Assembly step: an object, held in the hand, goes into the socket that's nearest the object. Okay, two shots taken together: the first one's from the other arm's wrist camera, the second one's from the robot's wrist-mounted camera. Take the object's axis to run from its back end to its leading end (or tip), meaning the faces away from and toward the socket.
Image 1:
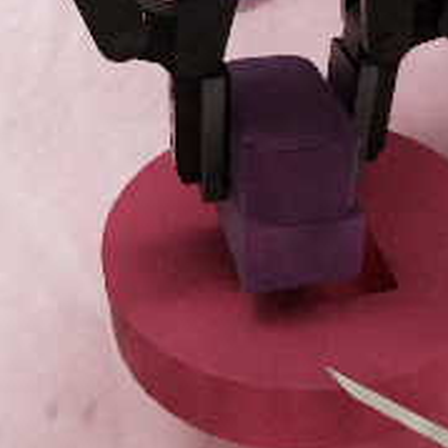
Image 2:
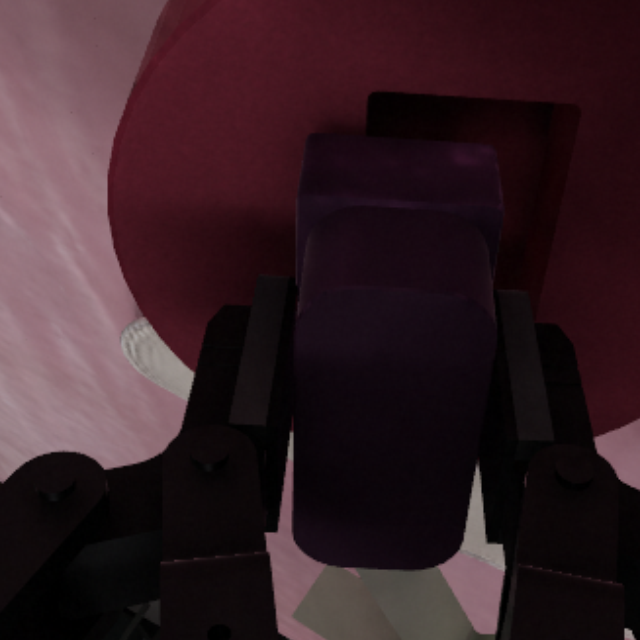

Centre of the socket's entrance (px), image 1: (309, 224)
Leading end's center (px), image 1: (276, 220)
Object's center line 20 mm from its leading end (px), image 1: (279, 160)
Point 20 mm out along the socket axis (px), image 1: (314, 170)
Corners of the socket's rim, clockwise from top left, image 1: (231, 169), (333, 156), (399, 288), (280, 311)
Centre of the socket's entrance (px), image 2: (454, 252)
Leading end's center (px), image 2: (389, 292)
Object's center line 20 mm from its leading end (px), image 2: (387, 364)
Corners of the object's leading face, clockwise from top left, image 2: (305, 132), (497, 145), (456, 421), (300, 412)
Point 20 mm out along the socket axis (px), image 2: (457, 329)
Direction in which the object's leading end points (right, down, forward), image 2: [0.00, -0.62, 0.78]
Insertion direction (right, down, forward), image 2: [0.01, -0.70, 0.71]
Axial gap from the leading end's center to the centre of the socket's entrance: 7 mm
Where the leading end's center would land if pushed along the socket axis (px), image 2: (390, 266)
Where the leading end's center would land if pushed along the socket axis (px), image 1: (275, 239)
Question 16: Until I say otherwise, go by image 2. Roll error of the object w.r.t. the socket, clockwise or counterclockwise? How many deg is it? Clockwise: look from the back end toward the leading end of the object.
Clockwise, 0.3°
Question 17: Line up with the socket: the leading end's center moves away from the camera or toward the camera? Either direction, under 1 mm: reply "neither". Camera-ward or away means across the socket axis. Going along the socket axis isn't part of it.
Toward
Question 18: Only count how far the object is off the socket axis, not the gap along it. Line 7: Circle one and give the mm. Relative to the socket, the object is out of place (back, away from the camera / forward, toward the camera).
Back, away from the camera, 3 mm
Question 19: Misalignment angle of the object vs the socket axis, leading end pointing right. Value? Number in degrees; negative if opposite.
-0.7
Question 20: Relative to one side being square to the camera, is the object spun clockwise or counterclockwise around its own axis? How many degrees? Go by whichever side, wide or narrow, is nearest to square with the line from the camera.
Clockwise, 2.9°
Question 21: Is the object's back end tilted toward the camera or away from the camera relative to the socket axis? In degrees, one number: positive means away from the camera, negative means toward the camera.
-6.1
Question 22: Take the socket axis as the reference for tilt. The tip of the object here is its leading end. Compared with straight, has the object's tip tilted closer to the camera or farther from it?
Farther from the camera.
